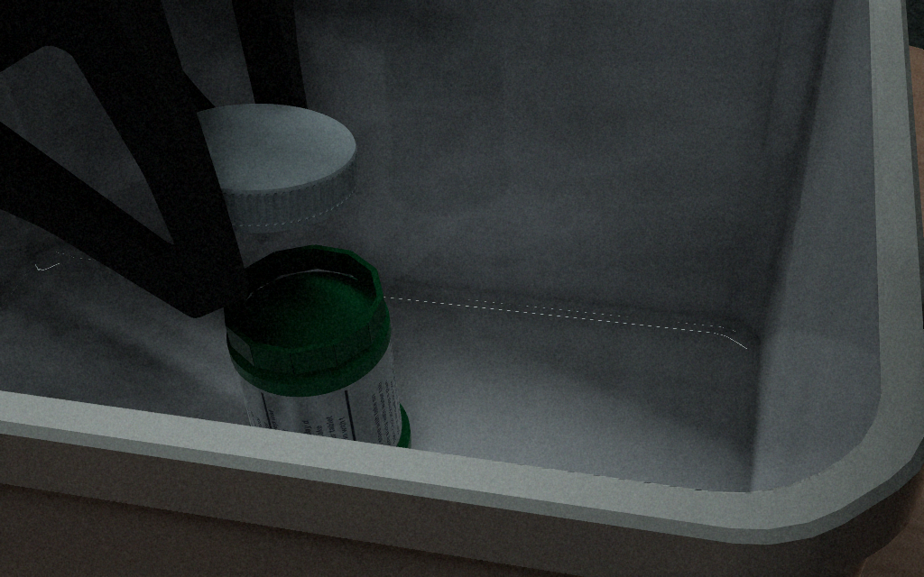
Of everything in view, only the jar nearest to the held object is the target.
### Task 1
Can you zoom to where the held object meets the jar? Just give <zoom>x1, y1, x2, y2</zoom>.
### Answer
<zoom>110, 30, 490, 410</zoom>
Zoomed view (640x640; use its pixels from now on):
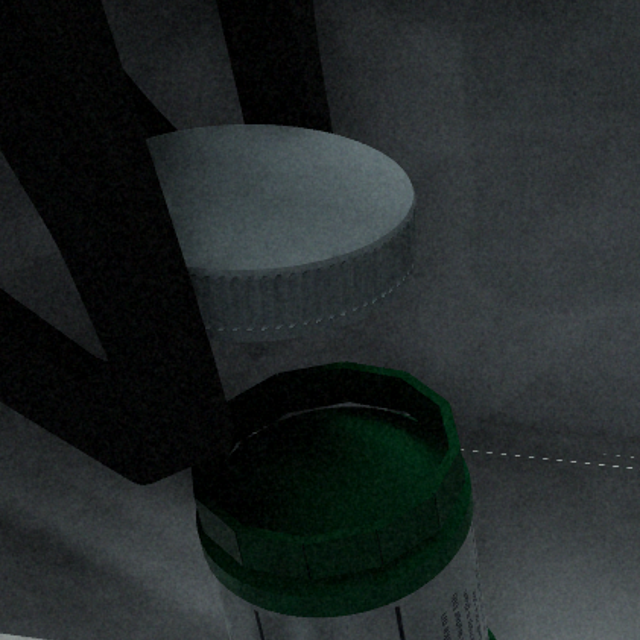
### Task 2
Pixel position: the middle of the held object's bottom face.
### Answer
(248, 258)
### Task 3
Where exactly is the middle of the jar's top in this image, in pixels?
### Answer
(324, 448)
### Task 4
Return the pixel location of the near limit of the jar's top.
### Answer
(344, 540)
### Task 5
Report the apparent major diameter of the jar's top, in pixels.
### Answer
270 px
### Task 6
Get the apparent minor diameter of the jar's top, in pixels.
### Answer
175 px
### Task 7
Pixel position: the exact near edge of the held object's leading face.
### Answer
(267, 341)
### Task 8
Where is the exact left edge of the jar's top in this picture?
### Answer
(188, 476)
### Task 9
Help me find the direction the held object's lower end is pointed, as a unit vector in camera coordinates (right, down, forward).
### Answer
[-0.05, 0.84, 0.53]
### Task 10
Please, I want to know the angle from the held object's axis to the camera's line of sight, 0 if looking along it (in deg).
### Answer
63°
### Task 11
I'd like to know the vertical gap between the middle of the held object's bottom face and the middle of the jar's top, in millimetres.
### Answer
27 mm
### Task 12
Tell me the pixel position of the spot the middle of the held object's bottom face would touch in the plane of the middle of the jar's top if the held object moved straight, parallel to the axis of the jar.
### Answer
(284, 424)
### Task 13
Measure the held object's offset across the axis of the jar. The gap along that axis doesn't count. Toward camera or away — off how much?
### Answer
6 mm away from the camera.
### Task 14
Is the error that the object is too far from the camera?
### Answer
Yes
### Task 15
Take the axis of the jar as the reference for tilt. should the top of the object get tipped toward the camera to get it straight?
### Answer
yes
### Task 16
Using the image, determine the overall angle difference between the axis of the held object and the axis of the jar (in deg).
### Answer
11°
